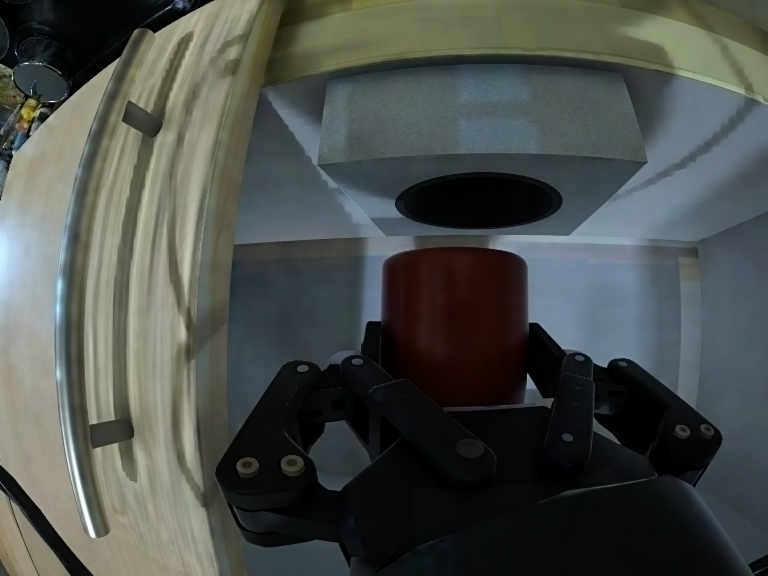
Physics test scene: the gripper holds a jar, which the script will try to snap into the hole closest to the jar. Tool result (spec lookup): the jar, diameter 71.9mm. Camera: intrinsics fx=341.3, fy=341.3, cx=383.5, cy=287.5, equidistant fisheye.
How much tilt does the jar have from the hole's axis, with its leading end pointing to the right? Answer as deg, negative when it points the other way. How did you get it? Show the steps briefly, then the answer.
Leading end at x=454, y=260
50 mm back along its center line: x=453, y=362
If it were straight, that would be at x=452, y=362
The difference has a component of 0.5 px to the right
At about 2.05 px/mm, that's 0.5 / 2.05 = 0.2 mm
Its tail end leans asin(0.2 / 50) = 0° that way
=> 0
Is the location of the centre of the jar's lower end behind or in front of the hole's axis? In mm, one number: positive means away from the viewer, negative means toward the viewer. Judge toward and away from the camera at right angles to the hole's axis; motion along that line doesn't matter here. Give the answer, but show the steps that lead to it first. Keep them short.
Leading end at x=454, y=260, hole at x=479, y=207
Gap along the axis ≈ 24.9 mm
Pushed straight in, it lands at x=454, y=212
Its miss has a component of 4.5 px away from the viewer
Scale that way ≈ 0.64 px/mm
Offset = 4.5 / 0.64 = 7.0 mm
=> 7.0
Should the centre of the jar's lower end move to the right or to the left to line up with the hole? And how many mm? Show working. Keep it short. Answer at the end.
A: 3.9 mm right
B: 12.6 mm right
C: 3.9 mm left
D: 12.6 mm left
Leading end at x=454, y=260, hole at x=479, y=207
Gap along the axis ≈ 24.9 mm
Pushed straight in, it lands at x=454, y=212
Its miss has a component of 25.1 px to the left
Scale that way ≈ 2.0 px/mm
Offset = 25.1 / 2.0 = 12.6 mm
=> B
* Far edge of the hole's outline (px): x=477, y=227
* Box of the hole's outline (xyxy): [403, 176, 553, 227]
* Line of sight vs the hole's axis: 71 degrees
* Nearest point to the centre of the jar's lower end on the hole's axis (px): x=480, y=257
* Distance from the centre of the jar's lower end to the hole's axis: 14.3 mm
